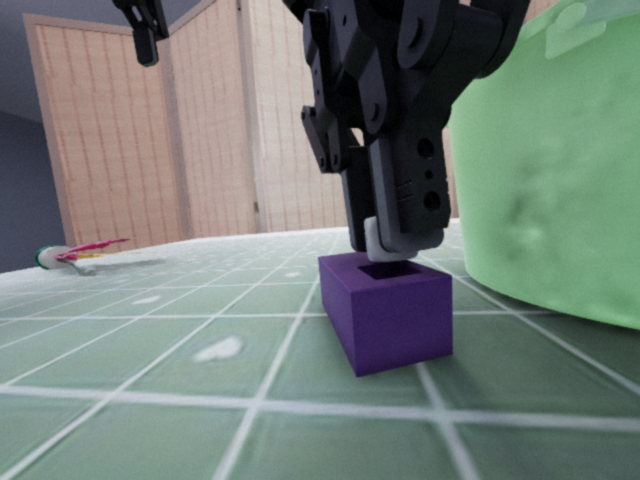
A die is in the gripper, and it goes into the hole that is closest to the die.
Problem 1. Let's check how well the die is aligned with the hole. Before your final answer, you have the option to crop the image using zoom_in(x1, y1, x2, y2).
zoom_in(340, 190, 470, 320)
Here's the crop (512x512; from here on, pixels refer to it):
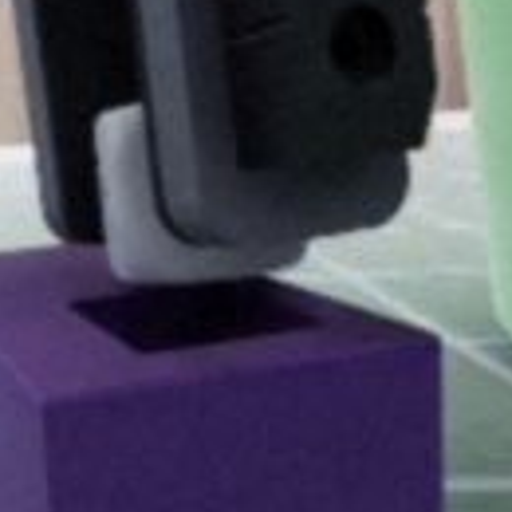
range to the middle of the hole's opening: 8.1 cm
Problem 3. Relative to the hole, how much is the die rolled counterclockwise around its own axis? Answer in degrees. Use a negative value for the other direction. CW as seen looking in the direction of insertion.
-17
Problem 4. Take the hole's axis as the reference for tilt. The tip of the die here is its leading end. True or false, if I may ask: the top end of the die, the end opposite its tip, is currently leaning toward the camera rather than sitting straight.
False
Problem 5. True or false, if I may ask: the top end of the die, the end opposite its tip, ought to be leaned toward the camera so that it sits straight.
True
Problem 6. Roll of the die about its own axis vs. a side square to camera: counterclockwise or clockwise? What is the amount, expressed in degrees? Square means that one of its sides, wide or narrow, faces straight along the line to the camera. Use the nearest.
counterclockwise, 12°
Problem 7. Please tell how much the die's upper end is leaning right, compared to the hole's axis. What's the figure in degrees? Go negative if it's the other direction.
-4
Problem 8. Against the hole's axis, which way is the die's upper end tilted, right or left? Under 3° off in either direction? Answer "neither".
left
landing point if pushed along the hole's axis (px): (203, 295)
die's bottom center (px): (202, 272)
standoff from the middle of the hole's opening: 2 mm
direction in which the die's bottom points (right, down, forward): [0.12, 0.99, -0.01]
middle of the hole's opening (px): (186, 312)
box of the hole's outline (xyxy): [62, 280, 335, 355]
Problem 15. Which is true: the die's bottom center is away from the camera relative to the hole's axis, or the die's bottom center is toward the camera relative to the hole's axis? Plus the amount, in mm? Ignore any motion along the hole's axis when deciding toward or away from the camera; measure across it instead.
away, 6 mm
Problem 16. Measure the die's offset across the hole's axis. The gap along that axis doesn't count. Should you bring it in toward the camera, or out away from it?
In toward the camera
